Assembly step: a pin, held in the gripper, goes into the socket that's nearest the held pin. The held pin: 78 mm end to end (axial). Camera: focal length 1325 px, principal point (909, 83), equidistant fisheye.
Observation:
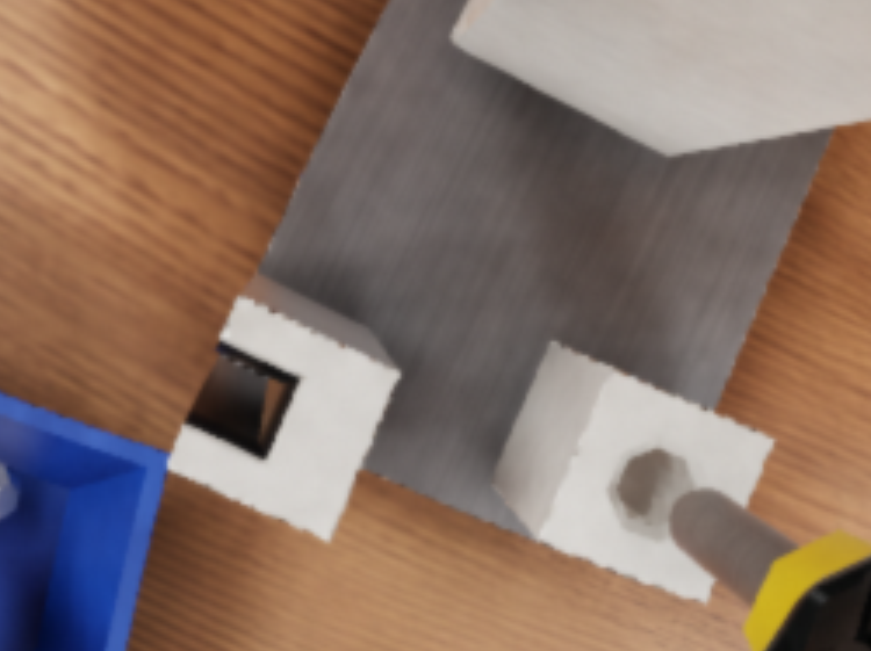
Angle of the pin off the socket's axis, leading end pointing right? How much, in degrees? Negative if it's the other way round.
-4

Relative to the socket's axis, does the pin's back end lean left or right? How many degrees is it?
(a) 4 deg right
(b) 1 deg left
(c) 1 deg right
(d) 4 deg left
a

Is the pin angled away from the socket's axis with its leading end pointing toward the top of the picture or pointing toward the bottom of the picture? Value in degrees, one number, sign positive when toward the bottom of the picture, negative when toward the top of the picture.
-5

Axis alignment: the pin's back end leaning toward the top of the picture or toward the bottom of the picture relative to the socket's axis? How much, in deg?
5 deg down

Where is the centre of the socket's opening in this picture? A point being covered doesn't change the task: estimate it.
(659, 489)

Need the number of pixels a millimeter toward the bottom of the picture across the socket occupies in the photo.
7.7

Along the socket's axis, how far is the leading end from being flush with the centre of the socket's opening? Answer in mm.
18 mm

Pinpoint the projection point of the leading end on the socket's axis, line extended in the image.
(701, 518)

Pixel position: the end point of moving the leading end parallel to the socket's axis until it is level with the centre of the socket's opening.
(646, 482)
